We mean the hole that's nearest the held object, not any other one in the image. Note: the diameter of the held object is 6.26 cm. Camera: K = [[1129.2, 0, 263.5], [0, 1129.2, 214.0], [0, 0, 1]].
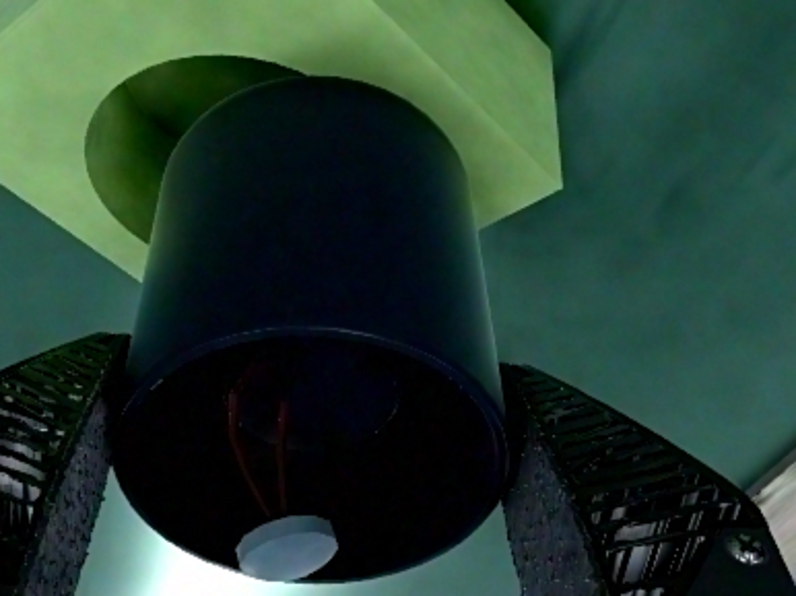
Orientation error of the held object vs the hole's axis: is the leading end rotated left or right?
left
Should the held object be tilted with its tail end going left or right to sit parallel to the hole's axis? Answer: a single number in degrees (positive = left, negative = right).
3
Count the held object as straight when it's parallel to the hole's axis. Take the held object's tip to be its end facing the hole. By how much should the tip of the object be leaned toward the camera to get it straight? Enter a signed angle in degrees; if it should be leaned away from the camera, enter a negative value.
9°
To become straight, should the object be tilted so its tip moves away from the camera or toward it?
It should be tilted so its tip moves toward the camera.
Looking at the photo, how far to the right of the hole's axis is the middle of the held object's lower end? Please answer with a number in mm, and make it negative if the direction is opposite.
17.0
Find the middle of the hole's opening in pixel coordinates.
(235, 175)
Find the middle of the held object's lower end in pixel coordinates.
(314, 201)
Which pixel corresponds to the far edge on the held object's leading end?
(295, 310)
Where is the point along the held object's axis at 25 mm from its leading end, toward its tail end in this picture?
(313, 283)
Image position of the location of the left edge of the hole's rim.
(84, 151)
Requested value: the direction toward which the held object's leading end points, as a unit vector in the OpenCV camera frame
[0.05, -0.62, 0.78]
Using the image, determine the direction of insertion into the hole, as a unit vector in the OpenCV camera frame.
[0.12, -0.73, 0.68]
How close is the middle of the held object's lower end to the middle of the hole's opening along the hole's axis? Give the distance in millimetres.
5.0 mm
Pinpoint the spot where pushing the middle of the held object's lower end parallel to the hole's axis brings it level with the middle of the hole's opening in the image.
(316, 184)
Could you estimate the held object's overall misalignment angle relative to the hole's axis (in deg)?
9
